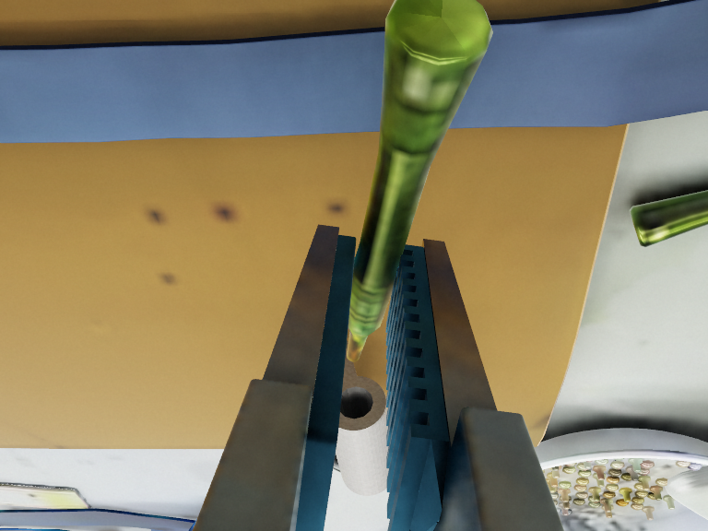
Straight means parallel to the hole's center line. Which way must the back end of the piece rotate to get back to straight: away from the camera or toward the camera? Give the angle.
Away from the camera, 17°
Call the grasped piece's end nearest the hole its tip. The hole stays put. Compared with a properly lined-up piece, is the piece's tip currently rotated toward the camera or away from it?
The tip is rotated 17° away from the camera.
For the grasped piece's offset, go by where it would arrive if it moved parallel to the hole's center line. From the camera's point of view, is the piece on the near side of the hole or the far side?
The far side.
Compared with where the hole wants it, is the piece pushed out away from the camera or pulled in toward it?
Pushed out
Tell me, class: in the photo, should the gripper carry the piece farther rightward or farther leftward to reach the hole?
It should carry it farther leftward.
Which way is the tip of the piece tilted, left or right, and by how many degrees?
Left, 8 degrees
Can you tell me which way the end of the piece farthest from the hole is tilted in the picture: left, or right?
Right
